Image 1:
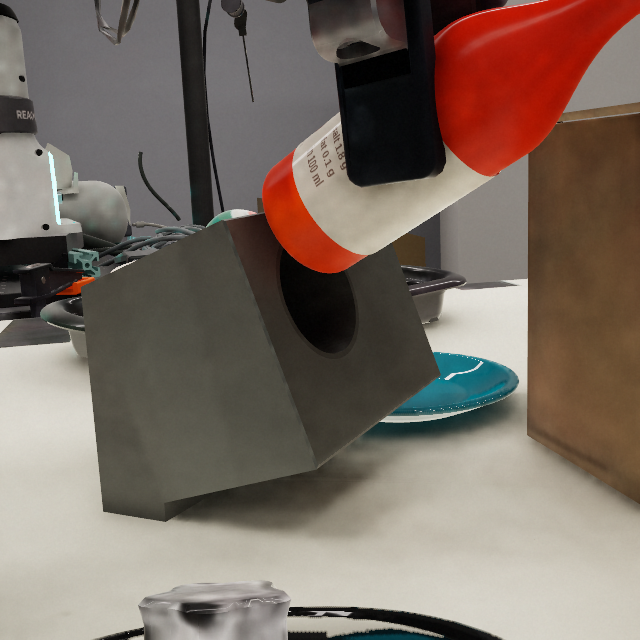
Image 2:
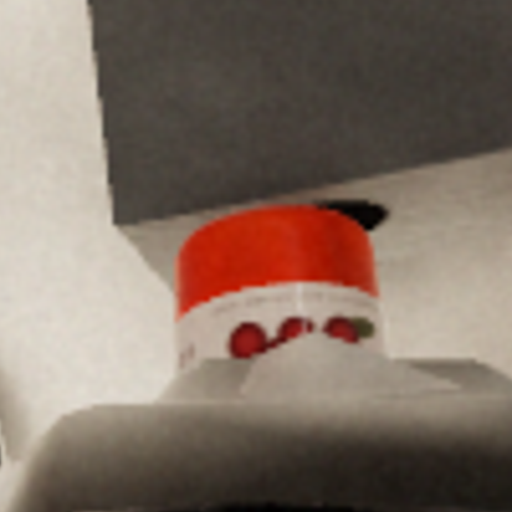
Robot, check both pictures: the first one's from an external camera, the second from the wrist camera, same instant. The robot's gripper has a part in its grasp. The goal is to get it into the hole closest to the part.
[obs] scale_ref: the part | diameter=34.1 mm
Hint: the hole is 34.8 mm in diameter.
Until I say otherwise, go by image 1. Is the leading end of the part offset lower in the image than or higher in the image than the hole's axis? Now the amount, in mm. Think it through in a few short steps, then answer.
Leading end at (303,223), hole at (319,293)
Gap along the axis ≈ 5.7 mm
Pushed straight in, it lands at (287,230)
Its miss has a component of 70.1 px toward the top of the picture
Scale that way ≈ 3.61 px/mm
Offset = 70.1 / 3.61 = 19.4 mm
Answer: higher, 19.4 mm
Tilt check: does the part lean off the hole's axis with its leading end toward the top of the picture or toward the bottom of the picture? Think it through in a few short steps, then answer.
Leading end at (303,223)
50 mm back along its center line: (448,119)
If it were straight, that would be at (469,151)
The difference has a component of 36.9 px toward the top of the picture
At about 4.3 px/mm, that's 36.9 / 4.3 = 8.6 mm
Its rear end leans asin(8.6 / 50) = 10° that way, so its leading end points toward the bottom of the picture
Answer: down
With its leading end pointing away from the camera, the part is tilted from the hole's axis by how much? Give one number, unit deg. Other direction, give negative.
4
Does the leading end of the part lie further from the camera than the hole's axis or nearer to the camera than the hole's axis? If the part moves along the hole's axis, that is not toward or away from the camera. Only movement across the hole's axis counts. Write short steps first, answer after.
Image 1: leading end at (303,223), hole at (319,293)
Image 2: leading end at (272,241), hole at (297,231)
Let g be the gap along the axis, d the offset away from image 1's camera, and s the offset downward in image 1
s ≈ -19.4 mm
In image 1 it looks 2.5 mm out along the axis: 0.85 g + 0.53 d + 0.03 s = 2.5
In image 2 it looks -4.5 mm across the axis (right is positive): 1.0 d + 0.06 s = -4.5
Solving: g = 5.7 mm, d = -3.3 mm
Answer: nearer
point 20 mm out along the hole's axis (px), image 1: (379,271)
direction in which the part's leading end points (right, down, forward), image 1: [-0.69, 0.41, 0.60]
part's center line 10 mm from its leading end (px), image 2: (277,297)
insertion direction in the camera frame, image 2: [-0.18, -0.89, 0.42]
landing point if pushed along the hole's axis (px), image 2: (266,208)
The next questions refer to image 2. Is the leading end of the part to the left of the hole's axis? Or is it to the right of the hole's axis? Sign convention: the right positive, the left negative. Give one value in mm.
-4.7
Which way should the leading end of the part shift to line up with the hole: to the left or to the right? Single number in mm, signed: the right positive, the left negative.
4.7
